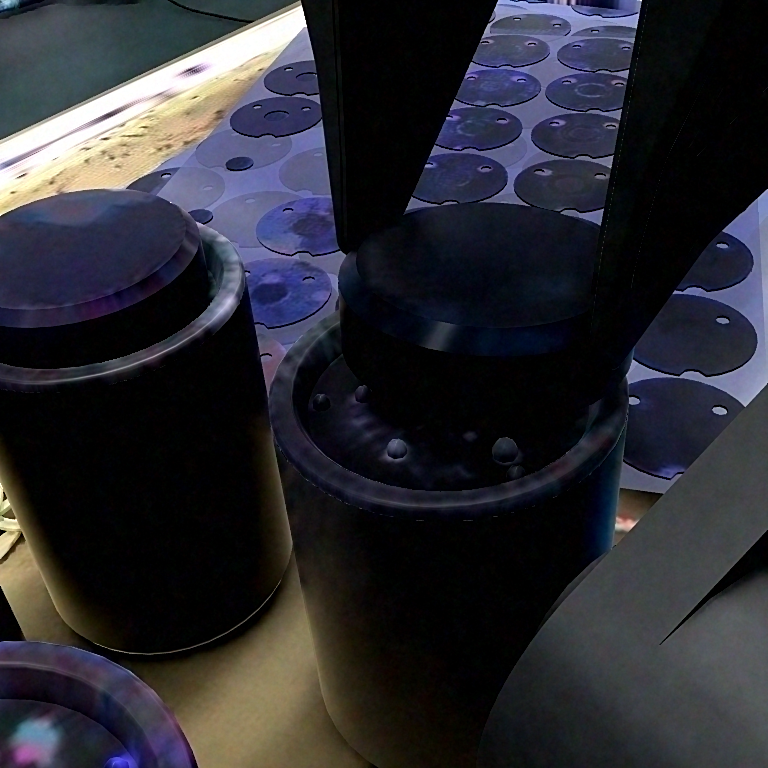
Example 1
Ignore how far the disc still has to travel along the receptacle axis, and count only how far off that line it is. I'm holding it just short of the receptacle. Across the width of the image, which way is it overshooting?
To the right.

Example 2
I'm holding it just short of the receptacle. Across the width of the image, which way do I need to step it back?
To the left.

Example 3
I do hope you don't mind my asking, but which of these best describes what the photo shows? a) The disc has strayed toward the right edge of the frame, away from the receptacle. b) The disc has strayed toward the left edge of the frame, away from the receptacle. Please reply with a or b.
a

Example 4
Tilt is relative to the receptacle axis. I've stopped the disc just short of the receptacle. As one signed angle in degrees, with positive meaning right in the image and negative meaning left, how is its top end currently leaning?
3°

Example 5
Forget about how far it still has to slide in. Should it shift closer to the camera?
Yes

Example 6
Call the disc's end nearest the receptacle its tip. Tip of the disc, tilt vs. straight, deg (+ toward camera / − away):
5°

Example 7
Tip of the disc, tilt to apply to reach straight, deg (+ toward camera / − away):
-5°
